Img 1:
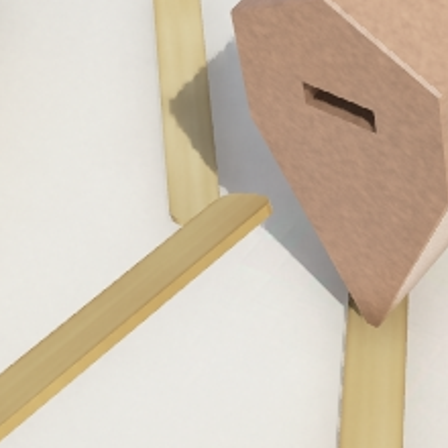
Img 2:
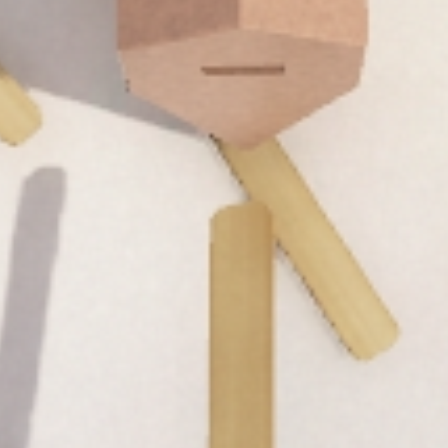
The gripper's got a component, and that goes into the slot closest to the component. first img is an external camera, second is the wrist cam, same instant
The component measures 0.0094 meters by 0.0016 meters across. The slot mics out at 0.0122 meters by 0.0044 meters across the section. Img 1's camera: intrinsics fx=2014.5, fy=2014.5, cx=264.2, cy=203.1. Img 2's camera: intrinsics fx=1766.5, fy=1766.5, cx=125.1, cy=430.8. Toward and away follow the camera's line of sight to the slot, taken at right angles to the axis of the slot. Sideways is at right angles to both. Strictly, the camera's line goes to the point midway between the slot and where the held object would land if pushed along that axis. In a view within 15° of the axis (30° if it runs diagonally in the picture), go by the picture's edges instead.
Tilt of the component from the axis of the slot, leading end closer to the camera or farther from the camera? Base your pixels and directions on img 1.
Farther
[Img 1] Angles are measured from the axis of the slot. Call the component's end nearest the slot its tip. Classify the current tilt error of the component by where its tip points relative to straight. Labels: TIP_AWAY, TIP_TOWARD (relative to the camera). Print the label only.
TIP_AWAY
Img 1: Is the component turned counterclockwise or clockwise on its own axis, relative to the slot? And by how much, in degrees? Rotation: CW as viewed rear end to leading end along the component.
Counterclockwise, 20°
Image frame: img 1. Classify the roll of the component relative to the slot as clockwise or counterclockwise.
Counterclockwise
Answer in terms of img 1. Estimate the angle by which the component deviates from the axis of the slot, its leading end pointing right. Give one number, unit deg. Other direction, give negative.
6
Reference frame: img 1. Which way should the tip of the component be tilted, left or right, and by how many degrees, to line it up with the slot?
Left, 6 degrees
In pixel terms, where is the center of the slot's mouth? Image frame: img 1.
(339, 107)
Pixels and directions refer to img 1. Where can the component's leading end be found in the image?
(252, 199)
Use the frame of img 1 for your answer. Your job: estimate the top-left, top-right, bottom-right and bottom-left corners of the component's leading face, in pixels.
(227, 191), (275, 196), (278, 206), (231, 201)
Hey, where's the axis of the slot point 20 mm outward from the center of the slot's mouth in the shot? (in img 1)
(254, 199)
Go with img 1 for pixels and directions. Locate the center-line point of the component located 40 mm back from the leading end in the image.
(51, 364)
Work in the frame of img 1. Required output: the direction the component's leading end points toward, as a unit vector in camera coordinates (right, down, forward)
[0.61, -0.51, 0.61]
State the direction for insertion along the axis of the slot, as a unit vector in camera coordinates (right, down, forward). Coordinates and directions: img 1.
[0.59, -0.64, 0.49]
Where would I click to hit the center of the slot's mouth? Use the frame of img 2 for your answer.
(242, 70)
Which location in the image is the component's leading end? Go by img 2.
(242, 204)
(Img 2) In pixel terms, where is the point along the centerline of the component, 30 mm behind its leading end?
(241, 402)
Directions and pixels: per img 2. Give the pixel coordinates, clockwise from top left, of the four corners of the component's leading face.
(212, 207), (268, 198), (272, 202), (216, 211)
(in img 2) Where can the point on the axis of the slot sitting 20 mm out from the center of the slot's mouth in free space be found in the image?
(243, 204)
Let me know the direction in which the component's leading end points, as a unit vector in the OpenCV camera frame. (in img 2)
[0.02, -0.97, 0.26]
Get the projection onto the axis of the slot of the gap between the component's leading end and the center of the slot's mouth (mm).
20 mm
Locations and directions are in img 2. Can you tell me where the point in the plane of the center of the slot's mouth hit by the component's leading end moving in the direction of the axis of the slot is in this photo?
(241, 70)
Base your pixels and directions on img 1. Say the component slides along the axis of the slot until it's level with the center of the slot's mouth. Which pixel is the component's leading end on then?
(338, 106)
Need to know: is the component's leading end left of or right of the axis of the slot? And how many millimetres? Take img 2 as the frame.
0 mm
